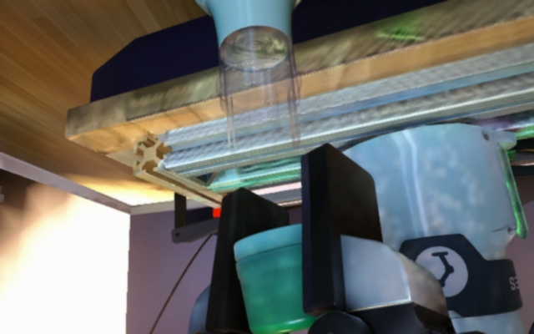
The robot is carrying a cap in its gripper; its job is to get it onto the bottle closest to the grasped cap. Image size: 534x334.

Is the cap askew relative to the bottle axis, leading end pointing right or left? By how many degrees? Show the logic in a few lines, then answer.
Leading end at (284, 235)
20 mm back along its center line: (303, 321)
If it were straight, that would be at (293, 323)
The difference has a component of 9.8 px right
At about 4.38 px/mm, that's 9.8 / 4.38 = 2.2 mm
Its back end leans asin(2.2 / 20) = 6° that way, so its leading end points left
=> Left, 6 deg

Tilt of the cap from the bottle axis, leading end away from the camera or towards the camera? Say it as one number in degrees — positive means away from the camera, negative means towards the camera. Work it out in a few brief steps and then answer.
If it were straight, the cap would be seen about 82° from end-on
It's seen about 81° from end-on
Its back end leans 82 - 81 = 1° towards the camera, so its leading end points away from the camera
=> 1

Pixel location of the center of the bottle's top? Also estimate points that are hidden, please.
(264, 146)

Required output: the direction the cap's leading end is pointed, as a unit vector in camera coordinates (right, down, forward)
[-0.20, -0.92, 0.34]

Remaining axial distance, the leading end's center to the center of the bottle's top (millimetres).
25.0 mm

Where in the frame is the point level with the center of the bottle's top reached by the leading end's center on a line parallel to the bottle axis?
(275, 142)

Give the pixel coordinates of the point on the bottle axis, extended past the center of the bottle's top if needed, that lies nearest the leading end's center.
(272, 237)
